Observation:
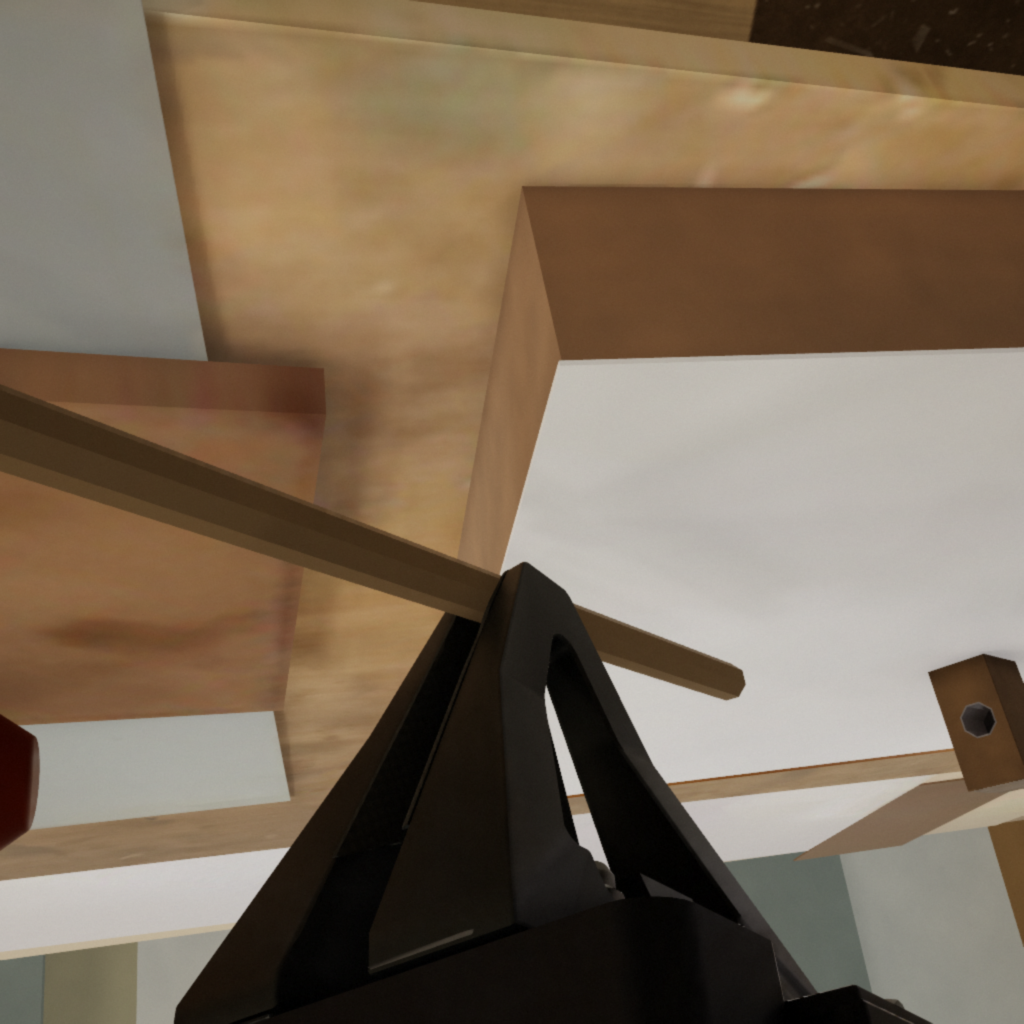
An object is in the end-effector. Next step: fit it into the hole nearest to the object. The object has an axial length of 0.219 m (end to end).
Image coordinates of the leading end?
(728, 682)
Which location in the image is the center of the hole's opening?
(978, 719)
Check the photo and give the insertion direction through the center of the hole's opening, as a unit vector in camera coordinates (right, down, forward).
[0.78, 0.21, 0.60]
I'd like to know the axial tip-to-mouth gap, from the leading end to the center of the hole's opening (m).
0.1253 m
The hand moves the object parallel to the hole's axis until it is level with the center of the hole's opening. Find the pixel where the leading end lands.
(968, 718)
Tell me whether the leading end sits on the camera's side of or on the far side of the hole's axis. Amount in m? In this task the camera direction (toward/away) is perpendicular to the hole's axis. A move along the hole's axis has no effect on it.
far side, 0.0032 m
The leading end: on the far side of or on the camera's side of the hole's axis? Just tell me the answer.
far side
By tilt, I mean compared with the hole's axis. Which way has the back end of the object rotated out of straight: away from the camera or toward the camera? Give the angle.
Toward the camera, 11°
